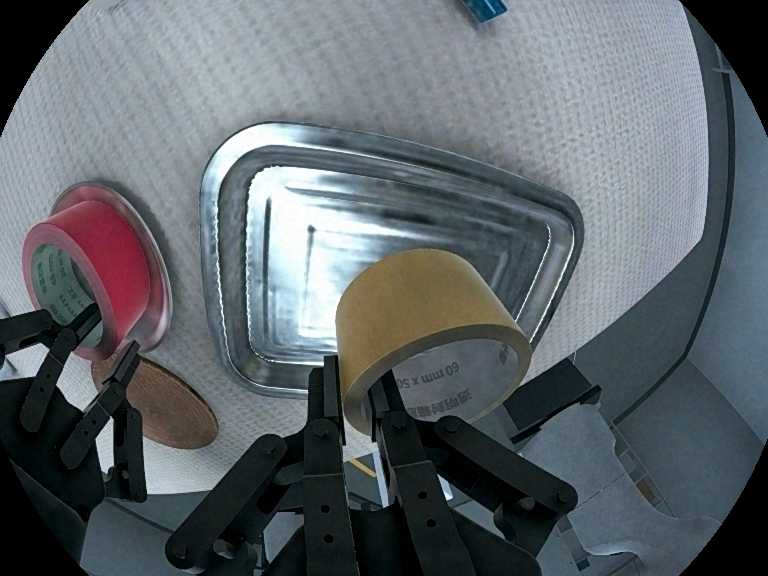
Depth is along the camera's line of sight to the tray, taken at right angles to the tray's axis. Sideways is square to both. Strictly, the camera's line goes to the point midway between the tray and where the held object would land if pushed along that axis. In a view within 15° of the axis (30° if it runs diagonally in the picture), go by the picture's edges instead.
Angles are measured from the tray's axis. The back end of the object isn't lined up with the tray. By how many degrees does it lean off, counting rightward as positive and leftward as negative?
-2°
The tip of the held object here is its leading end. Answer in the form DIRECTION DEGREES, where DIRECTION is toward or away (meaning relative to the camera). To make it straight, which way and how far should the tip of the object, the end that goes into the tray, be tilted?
away 6
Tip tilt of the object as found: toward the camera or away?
As found, the tip is tilted 6° toward the camera.
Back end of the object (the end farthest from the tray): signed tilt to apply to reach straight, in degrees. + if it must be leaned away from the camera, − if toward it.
-6°
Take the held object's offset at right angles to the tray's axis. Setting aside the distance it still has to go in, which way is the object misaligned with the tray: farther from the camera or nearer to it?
Nearer
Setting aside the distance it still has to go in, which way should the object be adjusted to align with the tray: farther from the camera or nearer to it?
Farther
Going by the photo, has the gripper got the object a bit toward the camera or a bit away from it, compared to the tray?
A bit toward the camera, 1.5 mm.
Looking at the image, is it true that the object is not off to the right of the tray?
Yes
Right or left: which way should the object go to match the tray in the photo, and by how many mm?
Right, 2.8 mm
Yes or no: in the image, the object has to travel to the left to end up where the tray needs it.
No
